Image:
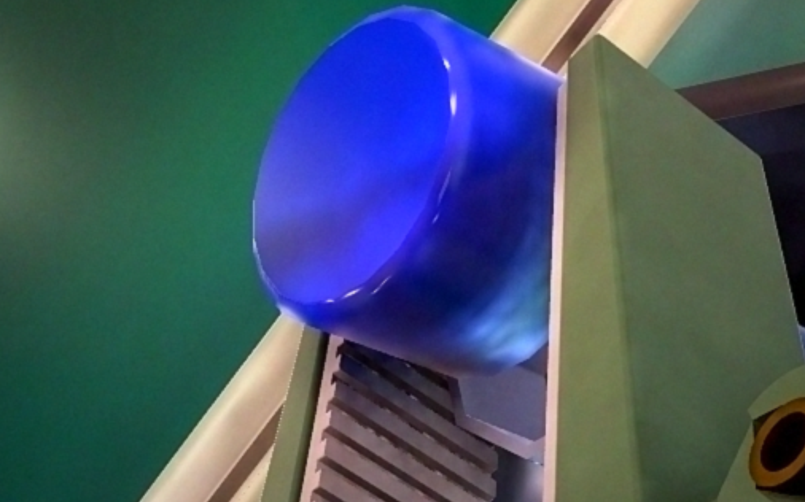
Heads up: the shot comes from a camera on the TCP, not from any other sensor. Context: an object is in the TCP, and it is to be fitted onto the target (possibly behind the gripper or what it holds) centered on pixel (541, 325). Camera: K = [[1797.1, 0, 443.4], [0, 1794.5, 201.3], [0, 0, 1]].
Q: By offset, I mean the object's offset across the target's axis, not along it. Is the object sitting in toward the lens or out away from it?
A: out

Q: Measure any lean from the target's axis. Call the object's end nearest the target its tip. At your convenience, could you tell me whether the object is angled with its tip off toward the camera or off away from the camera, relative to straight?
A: Toward

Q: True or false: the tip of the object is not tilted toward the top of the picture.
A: False

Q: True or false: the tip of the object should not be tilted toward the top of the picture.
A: True

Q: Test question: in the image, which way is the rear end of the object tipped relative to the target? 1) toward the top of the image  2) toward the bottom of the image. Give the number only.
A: 2

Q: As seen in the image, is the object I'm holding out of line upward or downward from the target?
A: upward

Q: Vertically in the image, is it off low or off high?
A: High
